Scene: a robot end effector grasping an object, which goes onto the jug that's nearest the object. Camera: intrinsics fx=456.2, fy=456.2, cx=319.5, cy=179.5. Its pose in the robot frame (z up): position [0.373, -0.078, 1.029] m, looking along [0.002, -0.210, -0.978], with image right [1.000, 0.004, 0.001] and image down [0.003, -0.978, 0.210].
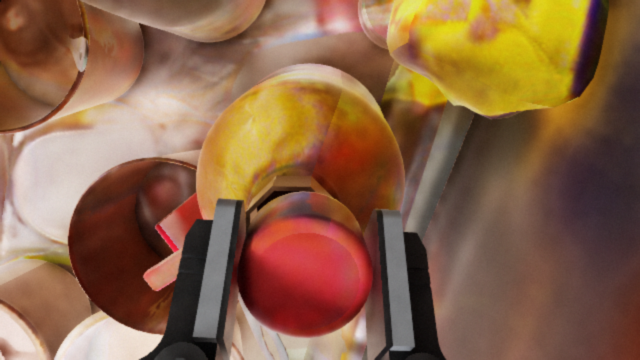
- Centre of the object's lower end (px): [304, 246]
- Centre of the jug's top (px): [291, 230]
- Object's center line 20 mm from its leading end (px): [306, 279]
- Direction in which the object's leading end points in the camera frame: [-0.06, -0.29, 0.96]
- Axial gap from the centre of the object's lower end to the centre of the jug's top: 4.1 mm
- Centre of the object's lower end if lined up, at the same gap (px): [290, 235]
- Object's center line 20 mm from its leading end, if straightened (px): [301, 273]
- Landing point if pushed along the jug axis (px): [304, 241]

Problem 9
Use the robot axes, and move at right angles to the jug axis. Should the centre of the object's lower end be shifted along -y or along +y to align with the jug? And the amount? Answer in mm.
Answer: +y, 3.6 mm

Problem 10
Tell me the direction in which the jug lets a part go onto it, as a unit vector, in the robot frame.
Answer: [0.00, 0.00, -1.00]

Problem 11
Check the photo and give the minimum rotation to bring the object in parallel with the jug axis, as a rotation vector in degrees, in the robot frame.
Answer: [-5, -4, 0]

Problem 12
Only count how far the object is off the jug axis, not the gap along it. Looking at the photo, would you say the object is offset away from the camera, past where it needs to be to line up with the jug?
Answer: Yes

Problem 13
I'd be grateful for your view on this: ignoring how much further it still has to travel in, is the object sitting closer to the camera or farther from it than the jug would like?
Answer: farther

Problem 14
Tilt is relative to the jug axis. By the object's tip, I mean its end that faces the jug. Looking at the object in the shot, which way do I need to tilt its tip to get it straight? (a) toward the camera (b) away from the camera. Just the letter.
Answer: b

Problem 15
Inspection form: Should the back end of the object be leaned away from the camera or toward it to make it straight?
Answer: The back end should be leaned 4° toward the camera.

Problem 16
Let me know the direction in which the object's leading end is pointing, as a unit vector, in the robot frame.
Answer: [-0.06, 0.08, -0.99]

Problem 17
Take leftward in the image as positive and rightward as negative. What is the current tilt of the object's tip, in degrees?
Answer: 4°
